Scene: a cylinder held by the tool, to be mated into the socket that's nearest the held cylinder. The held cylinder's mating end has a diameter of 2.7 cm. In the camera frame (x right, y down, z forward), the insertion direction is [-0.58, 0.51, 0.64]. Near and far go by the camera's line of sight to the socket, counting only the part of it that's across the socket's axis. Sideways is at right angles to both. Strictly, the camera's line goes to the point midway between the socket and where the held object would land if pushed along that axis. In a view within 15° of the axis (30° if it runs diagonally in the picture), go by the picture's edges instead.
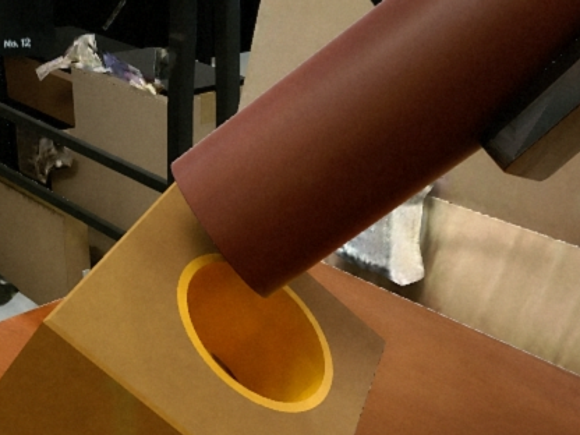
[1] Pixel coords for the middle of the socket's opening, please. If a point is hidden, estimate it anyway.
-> (258,329)

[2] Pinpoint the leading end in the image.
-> (220,231)

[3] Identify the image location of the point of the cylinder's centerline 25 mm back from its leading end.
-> (346,139)

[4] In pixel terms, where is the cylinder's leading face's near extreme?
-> (213,243)

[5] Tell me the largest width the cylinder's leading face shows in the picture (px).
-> 165

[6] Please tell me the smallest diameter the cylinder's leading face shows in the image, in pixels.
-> 24

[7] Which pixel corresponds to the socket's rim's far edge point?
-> (288,293)

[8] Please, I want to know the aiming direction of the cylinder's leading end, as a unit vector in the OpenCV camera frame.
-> [-0.81, 0.54, 0.23]

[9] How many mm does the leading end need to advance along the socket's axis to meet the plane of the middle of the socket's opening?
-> 7 mm

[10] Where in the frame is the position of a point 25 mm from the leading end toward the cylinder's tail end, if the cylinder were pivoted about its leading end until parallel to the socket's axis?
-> (315,123)

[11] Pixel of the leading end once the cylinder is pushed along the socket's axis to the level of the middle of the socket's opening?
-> (198,257)

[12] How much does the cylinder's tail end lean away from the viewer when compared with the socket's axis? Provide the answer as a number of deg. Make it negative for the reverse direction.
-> 25

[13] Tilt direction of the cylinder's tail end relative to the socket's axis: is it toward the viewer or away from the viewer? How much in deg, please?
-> 25° away

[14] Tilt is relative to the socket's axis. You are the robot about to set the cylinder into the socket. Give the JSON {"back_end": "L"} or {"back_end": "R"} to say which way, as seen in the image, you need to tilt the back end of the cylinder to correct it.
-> {"back_end": "L"}

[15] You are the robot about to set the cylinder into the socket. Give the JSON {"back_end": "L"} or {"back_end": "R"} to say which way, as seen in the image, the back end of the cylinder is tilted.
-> {"back_end": "R"}

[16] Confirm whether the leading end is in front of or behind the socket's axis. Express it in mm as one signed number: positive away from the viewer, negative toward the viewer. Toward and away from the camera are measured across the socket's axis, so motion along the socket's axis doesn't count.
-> 3

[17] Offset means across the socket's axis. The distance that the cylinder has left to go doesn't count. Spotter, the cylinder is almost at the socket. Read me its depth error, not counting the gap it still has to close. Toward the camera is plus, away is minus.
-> -3 mm

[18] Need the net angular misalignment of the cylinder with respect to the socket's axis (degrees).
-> 27

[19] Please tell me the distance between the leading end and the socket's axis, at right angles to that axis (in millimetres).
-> 16
